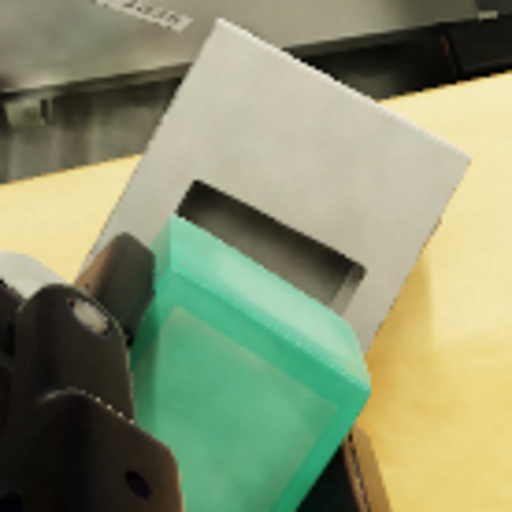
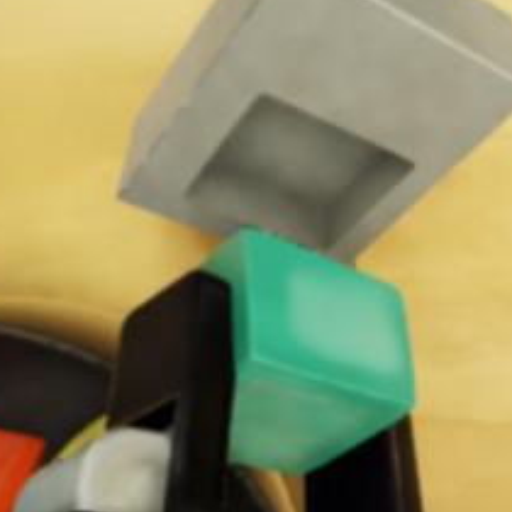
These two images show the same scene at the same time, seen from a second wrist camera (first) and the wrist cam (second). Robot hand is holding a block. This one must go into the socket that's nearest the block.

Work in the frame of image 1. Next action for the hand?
Swing the block's rear end 2.6 deg closer to the camera, pivoting on its leading end. Turn it 5.5 deg counterclockwise, as seen from its rear end. Move the block 4.4 mm right and 1.3 mm farther from the camera. Then push it straight in.
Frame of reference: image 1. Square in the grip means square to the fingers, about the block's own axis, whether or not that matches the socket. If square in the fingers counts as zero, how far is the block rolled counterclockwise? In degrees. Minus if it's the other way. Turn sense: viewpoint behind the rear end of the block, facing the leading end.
7.6
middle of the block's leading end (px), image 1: (206, 350)
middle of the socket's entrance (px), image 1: (237, 302)
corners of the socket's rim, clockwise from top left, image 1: (195, 175), (368, 268), (280, 430), (105, 338)
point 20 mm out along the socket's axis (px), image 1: (234, 336)
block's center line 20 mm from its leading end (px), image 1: (202, 407)
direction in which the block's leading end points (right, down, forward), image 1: [-0.05, -0.05, 1.00]
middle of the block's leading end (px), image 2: (273, 299)
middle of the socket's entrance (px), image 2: (296, 180)
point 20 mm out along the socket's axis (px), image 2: (296, 253)
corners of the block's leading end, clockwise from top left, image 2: (143, 310), (247, 220), (403, 287), (294, 360)
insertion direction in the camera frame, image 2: [-0.05, -0.68, 0.73]
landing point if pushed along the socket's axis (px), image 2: (278, 174)
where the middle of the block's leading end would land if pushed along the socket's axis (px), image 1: (216, 293)
